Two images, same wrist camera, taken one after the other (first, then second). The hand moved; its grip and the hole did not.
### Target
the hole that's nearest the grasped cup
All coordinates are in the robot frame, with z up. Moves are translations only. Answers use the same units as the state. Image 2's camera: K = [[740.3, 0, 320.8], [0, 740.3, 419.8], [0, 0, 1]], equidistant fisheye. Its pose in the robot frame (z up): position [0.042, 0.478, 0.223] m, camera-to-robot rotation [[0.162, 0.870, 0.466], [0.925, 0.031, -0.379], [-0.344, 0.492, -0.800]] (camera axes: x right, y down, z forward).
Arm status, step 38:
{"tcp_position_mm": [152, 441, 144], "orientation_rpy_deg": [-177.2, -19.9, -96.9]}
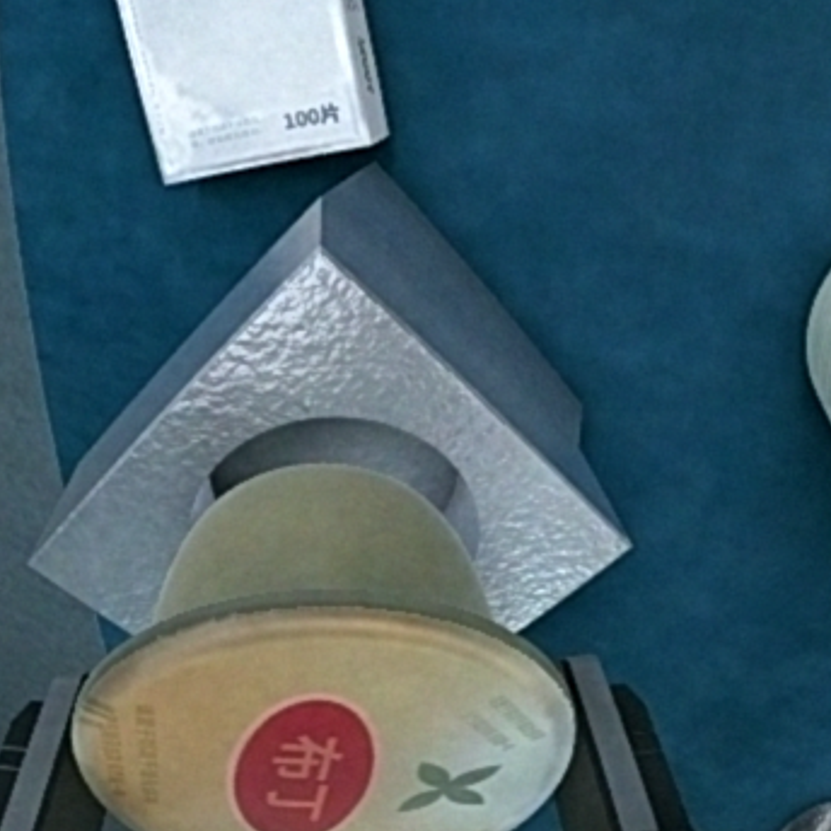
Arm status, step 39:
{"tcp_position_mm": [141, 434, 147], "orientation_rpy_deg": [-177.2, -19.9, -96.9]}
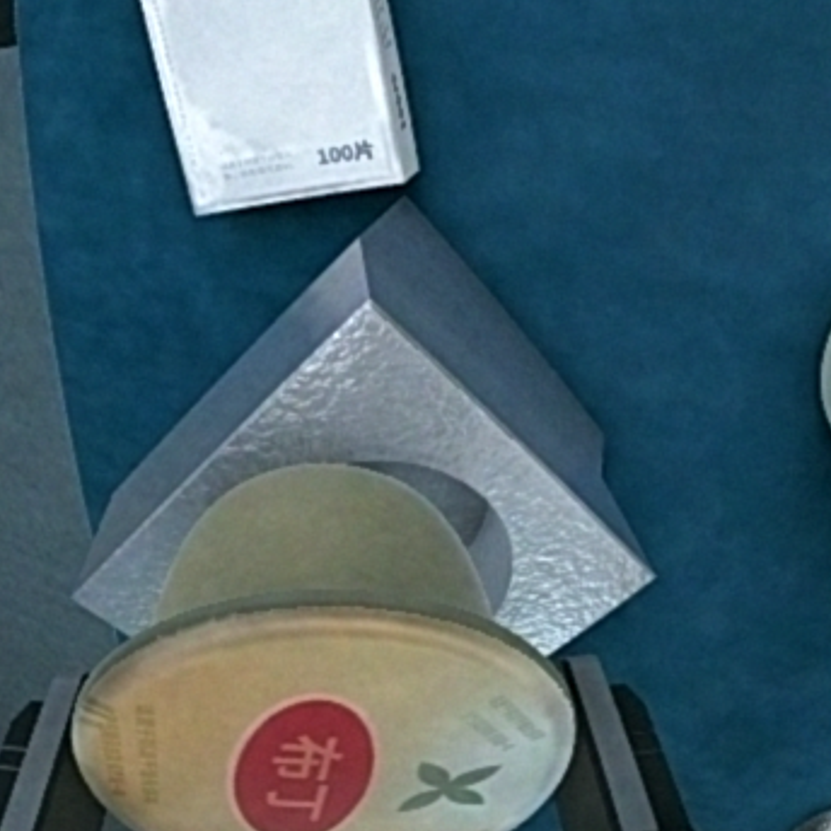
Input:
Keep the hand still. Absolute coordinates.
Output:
[141, 434, 147]
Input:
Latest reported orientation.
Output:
[-177.2, -19.9, -96.9]
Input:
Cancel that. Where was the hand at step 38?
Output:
[152, 441, 144]
